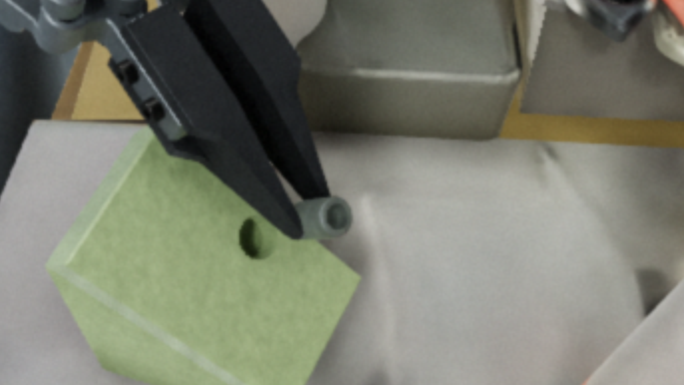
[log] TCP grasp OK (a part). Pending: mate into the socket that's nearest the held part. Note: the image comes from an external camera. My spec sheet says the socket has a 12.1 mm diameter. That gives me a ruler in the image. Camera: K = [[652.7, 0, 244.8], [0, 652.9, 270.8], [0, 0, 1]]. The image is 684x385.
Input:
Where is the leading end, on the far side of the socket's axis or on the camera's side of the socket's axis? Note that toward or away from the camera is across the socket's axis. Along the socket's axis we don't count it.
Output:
Far side

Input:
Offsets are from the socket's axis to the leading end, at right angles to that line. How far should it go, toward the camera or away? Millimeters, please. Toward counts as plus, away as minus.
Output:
+2.2 mm

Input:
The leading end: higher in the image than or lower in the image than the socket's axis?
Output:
Higher

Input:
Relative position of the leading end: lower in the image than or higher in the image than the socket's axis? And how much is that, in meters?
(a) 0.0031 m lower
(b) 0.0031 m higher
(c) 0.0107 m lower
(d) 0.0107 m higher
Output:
b

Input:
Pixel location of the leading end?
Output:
[301, 220]

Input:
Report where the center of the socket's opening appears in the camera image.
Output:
[258, 237]

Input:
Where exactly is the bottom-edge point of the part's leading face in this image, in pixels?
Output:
[303, 240]

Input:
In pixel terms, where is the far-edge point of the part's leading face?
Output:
[317, 219]

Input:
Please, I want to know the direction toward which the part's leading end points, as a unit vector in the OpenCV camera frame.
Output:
[-0.47, -0.01, 0.88]

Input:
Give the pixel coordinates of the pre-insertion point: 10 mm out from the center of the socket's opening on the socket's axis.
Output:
[277, 235]

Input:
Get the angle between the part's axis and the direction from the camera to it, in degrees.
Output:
33°

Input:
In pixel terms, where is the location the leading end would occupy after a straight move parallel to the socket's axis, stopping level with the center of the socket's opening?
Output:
[264, 225]
